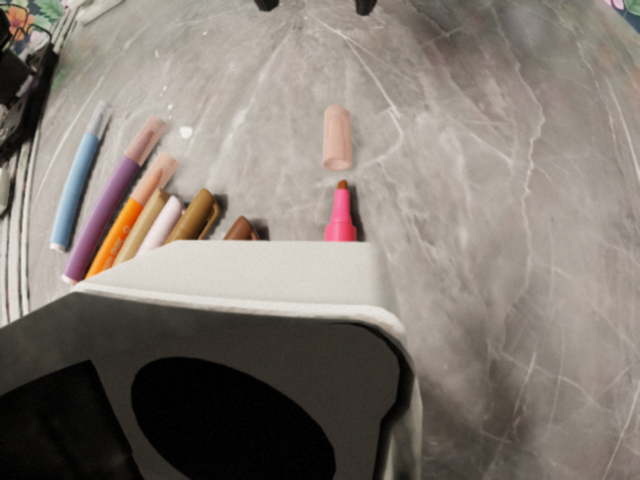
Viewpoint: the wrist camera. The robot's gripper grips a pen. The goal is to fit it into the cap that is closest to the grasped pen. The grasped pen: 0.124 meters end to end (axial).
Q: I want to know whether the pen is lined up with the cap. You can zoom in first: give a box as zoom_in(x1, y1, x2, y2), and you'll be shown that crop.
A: zoom_in(290, 150, 390, 250)
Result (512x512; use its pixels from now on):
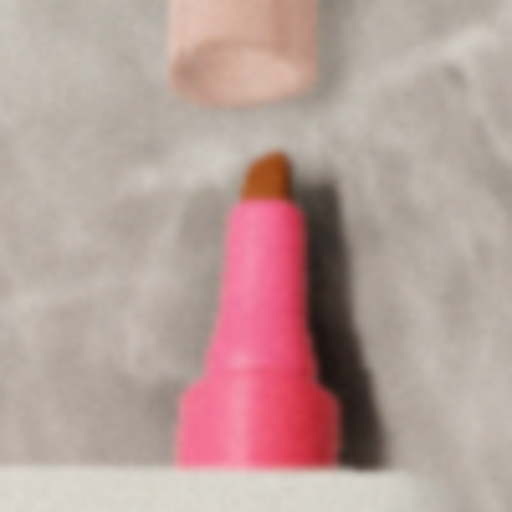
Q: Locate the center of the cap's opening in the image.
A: [237, 74]
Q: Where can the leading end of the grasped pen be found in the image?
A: [273, 150]
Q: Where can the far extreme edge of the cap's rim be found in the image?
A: [238, 99]
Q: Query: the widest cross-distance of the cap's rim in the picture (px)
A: 102 px
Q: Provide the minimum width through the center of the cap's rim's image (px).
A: 50 px
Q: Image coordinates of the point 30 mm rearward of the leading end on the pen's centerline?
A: [262, 432]
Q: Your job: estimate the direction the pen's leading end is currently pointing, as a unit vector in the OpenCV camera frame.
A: [0.06, -0.96, 0.28]
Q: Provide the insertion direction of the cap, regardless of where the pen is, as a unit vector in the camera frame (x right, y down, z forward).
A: [0.03, -0.96, 0.27]
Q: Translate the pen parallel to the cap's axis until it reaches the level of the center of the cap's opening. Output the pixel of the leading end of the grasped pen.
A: [273, 76]
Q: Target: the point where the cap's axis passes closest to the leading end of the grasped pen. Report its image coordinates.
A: [237, 148]
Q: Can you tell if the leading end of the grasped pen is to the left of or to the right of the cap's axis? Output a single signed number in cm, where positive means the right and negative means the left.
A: 0.37
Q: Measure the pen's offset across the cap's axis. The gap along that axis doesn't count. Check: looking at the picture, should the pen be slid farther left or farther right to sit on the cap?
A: Farther left
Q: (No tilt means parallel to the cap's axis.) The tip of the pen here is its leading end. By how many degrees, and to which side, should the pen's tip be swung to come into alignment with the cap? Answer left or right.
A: 2 degrees, left
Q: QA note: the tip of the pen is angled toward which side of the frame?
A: Right
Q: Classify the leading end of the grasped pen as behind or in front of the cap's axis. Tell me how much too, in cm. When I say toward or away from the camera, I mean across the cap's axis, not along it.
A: Behind, 0.03 cm
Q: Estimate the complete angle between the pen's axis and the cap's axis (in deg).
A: 2°
